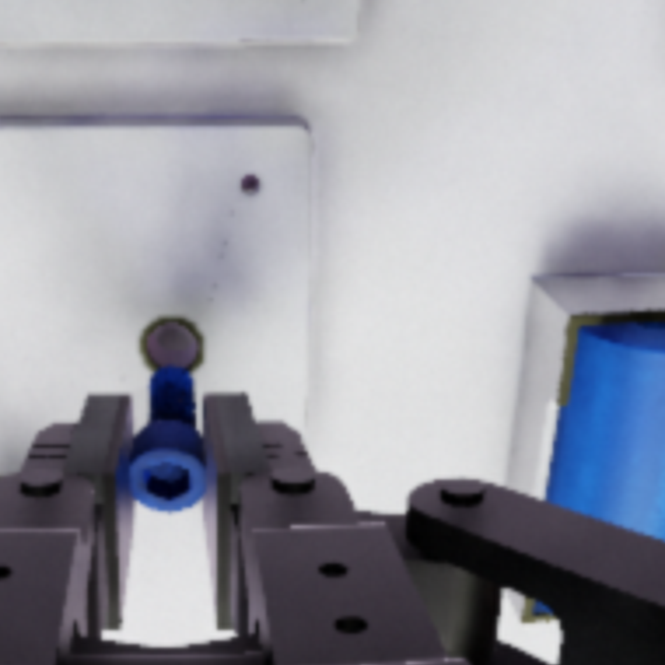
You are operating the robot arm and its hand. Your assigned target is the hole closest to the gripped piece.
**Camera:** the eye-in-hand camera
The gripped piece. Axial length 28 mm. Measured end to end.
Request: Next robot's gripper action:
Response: Swing the gripped piece's back end 2.0° left and 7.8° towards the camera, pivoting on its leading end. Move the gripped piece 5.1 mm towards the camera. Then slide it straight in.
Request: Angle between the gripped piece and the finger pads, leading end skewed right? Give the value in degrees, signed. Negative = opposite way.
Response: +1.4
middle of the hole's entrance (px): [172, 348]
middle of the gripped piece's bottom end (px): [171, 383]
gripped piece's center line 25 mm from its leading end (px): [168, 469]
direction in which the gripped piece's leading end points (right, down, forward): [0.01, -0.34, 0.94]
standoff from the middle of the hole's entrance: 3.8 mm
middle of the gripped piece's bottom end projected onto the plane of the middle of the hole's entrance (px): [172, 374]
